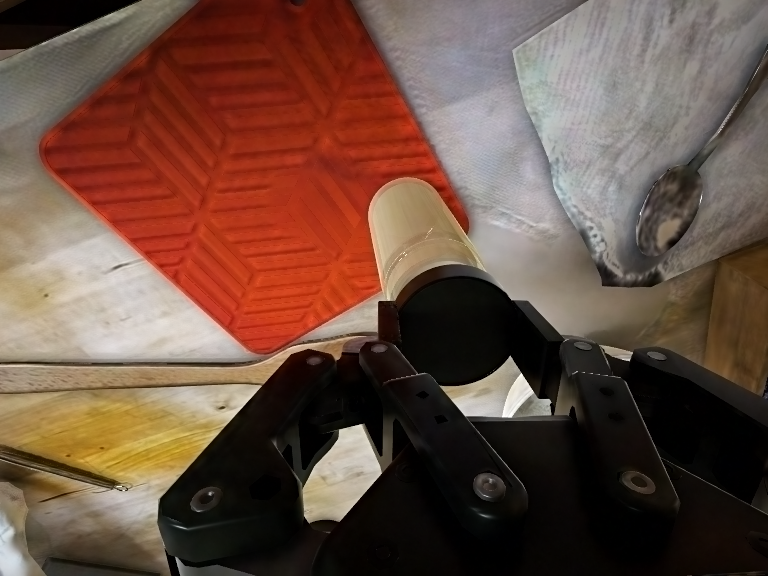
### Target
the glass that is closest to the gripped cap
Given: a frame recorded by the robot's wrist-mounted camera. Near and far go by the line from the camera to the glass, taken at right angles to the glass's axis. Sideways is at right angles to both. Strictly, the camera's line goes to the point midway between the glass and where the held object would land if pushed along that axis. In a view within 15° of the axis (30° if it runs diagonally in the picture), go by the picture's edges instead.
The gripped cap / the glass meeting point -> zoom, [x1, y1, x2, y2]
[360, 220, 540, 400]
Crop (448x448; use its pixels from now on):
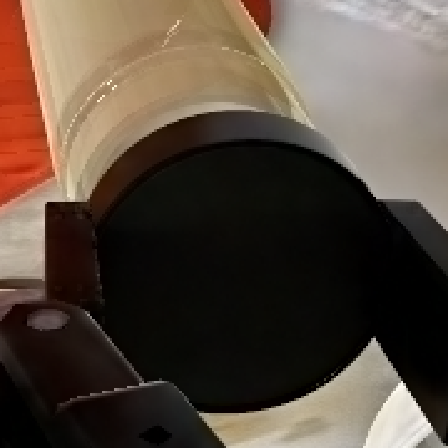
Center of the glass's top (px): (202, 202)
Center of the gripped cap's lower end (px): (225, 248)
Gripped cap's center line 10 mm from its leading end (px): (236, 279)
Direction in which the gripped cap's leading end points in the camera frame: [-0.03, -0.41, 0.91]
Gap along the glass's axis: 9.3 mm
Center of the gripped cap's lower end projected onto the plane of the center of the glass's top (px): (211, 217)
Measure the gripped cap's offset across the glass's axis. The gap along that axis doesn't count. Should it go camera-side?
Yes.
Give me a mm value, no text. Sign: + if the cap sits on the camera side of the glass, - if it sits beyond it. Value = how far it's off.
-3.7
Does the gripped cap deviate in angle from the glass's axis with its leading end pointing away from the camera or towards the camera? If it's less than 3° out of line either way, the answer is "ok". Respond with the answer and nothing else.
Away
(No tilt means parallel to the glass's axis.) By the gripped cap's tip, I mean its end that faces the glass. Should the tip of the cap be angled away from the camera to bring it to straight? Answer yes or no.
no
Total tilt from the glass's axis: 9°
